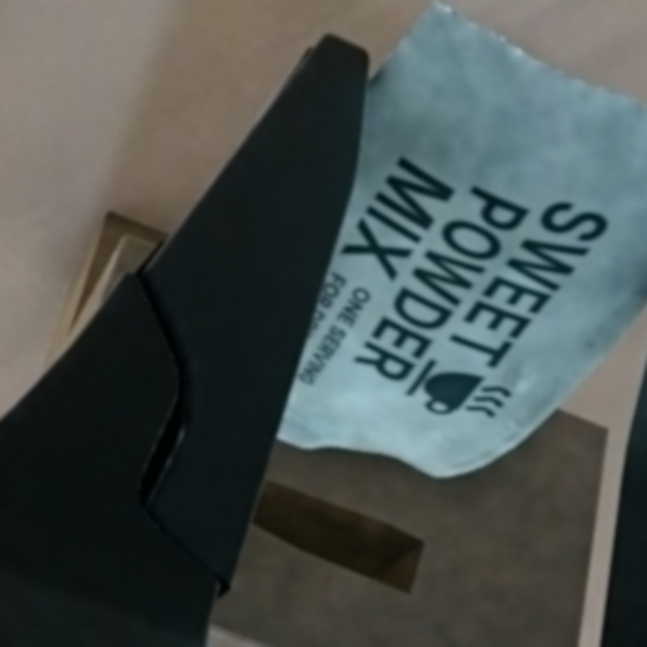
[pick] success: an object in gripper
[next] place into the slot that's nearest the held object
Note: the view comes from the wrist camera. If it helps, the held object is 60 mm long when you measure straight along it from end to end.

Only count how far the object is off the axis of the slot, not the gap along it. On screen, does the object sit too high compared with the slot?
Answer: Yes
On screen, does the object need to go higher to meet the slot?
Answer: No
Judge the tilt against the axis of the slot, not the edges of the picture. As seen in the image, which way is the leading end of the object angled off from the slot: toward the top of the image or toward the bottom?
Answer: bottom
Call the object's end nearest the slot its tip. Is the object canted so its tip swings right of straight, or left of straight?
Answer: Left
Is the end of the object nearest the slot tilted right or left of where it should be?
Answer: left
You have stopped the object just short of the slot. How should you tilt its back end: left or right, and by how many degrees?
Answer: Left, 6°
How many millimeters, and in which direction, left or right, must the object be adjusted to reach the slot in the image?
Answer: 4 mm, right
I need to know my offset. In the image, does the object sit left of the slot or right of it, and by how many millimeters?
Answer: Left of it, 4 mm
